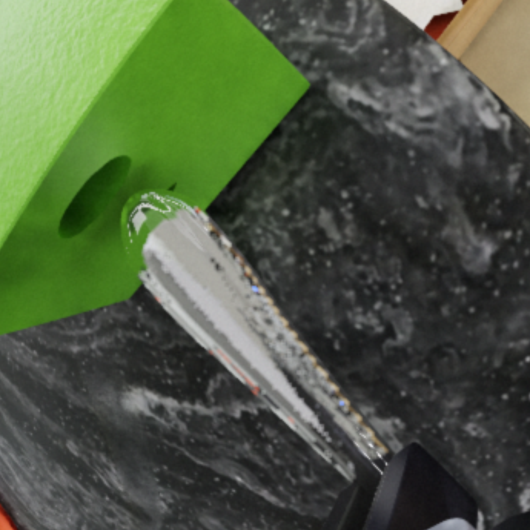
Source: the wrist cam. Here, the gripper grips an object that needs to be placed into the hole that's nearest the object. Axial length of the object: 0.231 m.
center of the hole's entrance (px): (93, 198)
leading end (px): (131, 199)
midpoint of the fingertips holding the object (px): (410, 498)
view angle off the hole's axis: 62.4°
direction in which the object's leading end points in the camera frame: [-0.66, -0.68, 0.34]
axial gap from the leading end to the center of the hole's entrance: 2.8 mm
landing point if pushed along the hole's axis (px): (123, 191)

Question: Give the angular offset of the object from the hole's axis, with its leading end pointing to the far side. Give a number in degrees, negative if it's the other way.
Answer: 1.3

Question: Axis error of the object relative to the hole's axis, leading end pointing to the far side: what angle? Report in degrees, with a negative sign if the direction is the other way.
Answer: 1.3

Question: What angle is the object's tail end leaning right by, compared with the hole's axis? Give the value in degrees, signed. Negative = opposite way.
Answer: -0.3

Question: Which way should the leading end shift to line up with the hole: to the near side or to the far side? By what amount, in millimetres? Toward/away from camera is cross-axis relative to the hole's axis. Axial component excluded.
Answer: near side, 6.8 mm

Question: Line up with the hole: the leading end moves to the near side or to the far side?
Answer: near side
